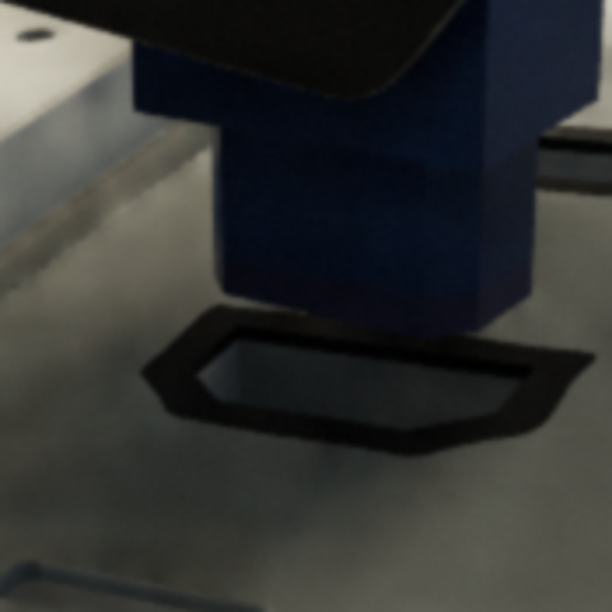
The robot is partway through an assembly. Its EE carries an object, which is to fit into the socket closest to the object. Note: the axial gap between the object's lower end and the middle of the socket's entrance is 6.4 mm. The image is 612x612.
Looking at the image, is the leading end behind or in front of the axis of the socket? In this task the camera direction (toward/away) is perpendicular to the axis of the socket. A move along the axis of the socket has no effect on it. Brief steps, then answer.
Leading end at (359, 290), socket at (346, 378)
Gap along the axis ≈ 6.4 mm
Pushed straight in, it lands at (360, 396)
Its miss has a component of 17.9 px toward the viewer
Scale that way ≈ 7.5 px/mm
Offset = 17.9 / 7.5 = 2.4 mm
Final answer: in front

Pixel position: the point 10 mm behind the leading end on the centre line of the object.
(360, 114)

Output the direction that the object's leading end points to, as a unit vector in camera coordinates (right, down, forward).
[0.11, 0.87, 0.49]

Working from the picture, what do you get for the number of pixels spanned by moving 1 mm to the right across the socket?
18.0

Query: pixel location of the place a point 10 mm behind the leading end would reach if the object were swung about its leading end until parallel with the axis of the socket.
(357, 114)

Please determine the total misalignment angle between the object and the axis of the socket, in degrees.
1°
